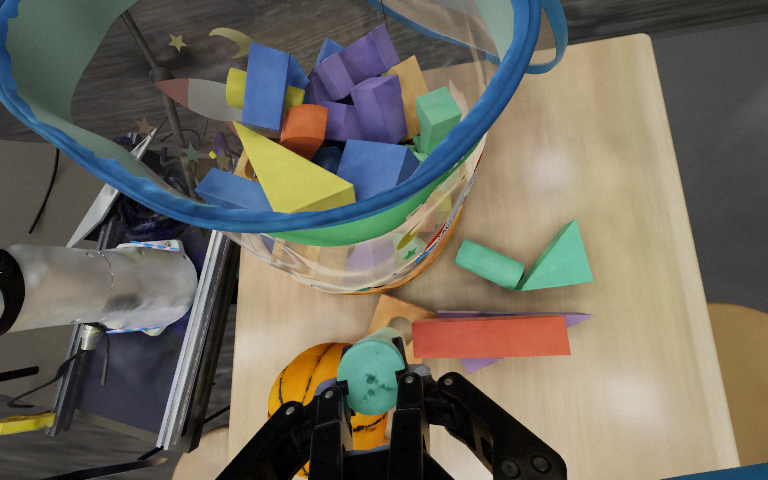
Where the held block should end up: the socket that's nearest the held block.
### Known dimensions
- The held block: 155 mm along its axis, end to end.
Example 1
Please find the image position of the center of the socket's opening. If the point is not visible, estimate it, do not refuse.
(399, 332)

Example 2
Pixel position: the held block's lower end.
(388, 345)

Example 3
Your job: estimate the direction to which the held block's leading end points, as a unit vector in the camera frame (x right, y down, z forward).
[0.08, 0.25, 0.96]

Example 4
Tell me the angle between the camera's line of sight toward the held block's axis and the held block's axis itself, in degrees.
7°

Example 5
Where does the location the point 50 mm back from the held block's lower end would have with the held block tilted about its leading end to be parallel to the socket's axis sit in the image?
(377, 356)

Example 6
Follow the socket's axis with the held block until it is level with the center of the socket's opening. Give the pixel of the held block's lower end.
(397, 336)

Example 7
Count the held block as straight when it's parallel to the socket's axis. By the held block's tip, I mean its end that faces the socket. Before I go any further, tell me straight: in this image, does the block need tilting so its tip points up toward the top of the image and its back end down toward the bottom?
Yes

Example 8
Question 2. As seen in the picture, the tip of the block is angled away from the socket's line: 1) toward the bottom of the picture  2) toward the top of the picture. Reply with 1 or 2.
1

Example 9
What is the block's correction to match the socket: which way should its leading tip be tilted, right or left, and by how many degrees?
Right, 7 degrees

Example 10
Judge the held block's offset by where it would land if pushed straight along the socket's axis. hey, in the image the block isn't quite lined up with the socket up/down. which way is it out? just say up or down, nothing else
down

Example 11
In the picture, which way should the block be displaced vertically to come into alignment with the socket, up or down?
Up
